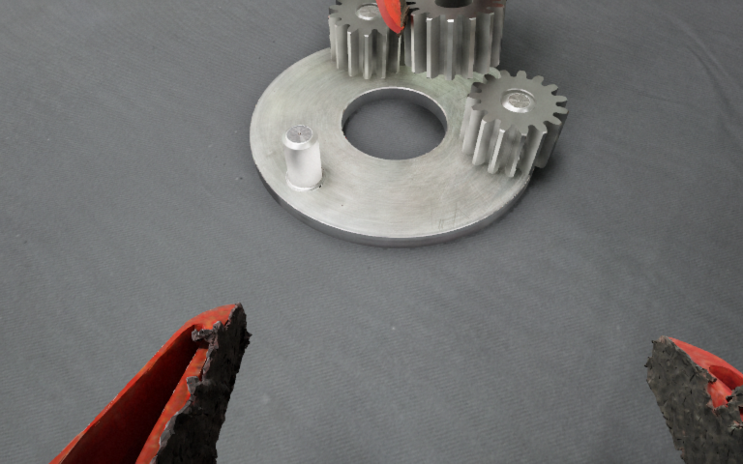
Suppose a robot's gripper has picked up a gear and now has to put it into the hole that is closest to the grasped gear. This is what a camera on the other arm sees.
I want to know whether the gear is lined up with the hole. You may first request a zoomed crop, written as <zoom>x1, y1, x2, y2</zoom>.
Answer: <zoom>270, 0, 640, 370</zoom>
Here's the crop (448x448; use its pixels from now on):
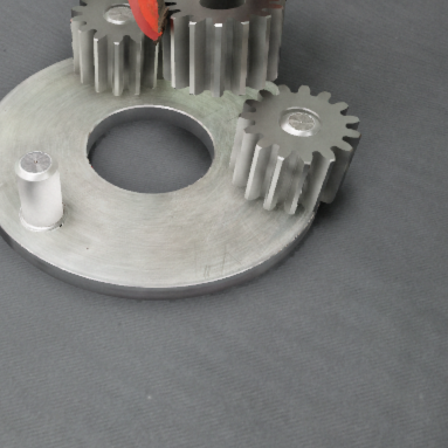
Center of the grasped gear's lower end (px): [220, 71]
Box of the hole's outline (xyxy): [87, 105, 214, 192]
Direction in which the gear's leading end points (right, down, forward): [0.07, 0.74, 0.67]
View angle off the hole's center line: 48°
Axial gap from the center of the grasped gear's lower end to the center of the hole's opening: 27.2 mm
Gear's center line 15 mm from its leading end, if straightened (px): [225, 35]
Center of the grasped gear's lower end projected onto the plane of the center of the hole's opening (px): [211, 129]

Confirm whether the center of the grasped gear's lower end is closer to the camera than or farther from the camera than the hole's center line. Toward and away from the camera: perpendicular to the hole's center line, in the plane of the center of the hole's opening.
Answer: Farther

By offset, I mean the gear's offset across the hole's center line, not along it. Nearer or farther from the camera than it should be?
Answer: farther

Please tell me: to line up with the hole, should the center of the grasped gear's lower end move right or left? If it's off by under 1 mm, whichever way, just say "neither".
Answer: Left

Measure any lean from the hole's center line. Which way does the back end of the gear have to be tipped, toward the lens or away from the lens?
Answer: Toward the lens

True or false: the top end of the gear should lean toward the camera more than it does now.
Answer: True

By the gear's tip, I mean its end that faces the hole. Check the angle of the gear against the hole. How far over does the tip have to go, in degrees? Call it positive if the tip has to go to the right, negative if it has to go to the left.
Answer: -6°

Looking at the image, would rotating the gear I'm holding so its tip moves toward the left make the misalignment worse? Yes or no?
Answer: No
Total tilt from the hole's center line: 12°
